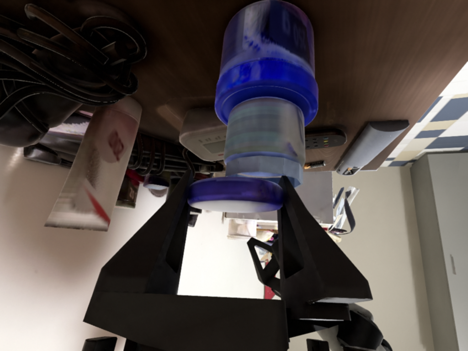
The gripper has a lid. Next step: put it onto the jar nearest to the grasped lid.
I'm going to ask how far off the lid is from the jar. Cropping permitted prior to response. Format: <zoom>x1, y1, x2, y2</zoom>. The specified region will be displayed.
<zoom>70, 50, 330, 310</zoom>
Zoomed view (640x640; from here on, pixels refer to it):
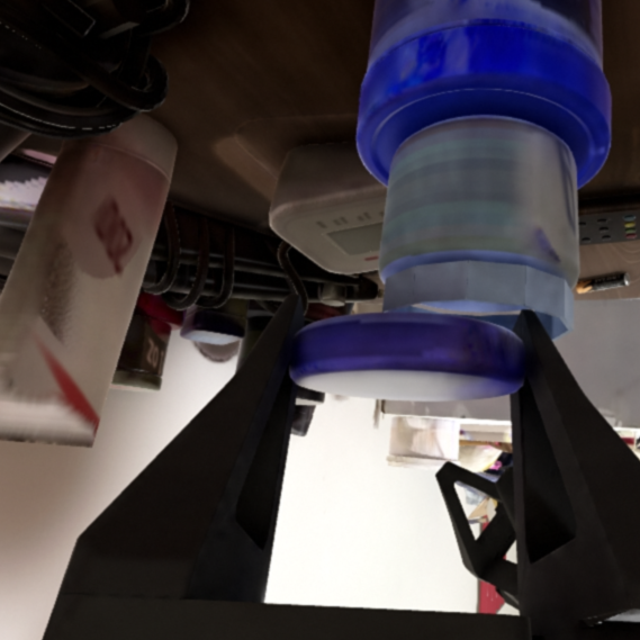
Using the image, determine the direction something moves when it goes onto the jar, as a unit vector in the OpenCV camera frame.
[0.08, -0.96, 0.26]
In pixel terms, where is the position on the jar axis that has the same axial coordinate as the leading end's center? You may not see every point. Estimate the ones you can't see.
[472, 350]
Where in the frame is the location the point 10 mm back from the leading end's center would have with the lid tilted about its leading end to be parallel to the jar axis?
[407, 376]
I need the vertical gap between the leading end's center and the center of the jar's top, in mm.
7
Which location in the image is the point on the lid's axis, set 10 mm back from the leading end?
[408, 376]
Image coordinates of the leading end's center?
[410, 338]
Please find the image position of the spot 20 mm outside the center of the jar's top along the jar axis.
[470, 398]
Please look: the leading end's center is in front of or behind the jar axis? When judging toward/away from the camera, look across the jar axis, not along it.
in front
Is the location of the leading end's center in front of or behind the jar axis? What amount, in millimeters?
10 mm in front
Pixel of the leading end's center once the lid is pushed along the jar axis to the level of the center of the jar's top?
[412, 314]
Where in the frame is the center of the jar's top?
[473, 327]
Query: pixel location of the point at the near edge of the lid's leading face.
[404, 307]
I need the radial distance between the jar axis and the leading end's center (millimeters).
20
